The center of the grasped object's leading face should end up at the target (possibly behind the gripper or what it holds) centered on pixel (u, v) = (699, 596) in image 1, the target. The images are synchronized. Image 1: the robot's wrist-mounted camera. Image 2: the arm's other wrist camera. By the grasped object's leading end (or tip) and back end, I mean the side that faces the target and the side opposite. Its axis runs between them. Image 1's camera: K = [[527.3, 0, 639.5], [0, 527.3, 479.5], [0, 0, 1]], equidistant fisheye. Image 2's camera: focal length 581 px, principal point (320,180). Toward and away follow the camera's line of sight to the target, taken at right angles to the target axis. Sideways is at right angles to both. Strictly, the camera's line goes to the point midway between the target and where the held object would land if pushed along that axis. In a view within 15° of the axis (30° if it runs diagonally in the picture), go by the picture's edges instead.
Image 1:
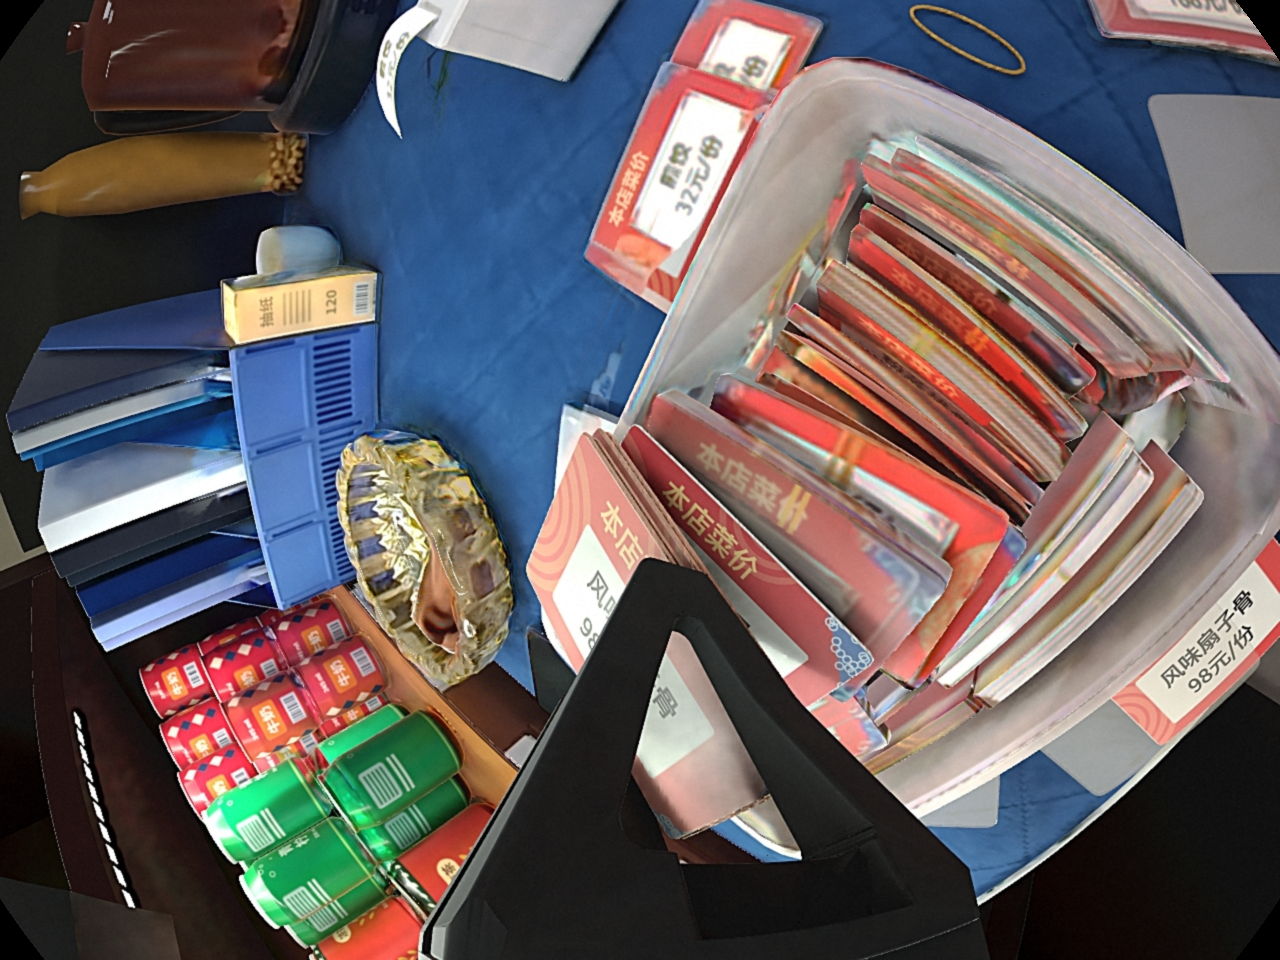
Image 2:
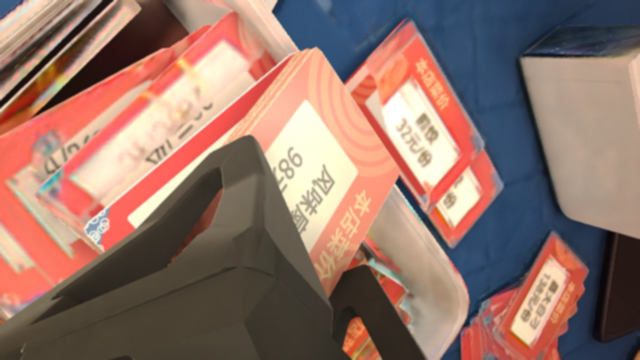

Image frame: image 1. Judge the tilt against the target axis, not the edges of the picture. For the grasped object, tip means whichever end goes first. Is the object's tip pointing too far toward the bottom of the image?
Yes
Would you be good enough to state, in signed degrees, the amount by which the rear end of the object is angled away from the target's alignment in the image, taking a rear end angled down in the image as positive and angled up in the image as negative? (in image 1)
-18°
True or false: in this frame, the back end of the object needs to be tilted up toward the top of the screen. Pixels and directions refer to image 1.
False
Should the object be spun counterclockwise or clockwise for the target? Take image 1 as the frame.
Clockwise
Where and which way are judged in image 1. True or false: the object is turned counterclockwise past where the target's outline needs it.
True
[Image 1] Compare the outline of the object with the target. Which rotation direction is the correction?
Clockwise
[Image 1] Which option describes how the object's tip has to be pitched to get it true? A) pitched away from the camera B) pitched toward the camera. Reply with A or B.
A
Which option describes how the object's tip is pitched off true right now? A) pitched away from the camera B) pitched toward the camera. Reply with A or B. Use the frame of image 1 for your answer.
B
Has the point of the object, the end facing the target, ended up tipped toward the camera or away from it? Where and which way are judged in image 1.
Toward the camera
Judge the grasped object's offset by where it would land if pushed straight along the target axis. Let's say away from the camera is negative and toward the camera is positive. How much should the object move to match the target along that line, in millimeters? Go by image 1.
-1.2 mm
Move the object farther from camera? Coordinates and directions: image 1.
Yes
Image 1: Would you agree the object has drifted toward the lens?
Yes
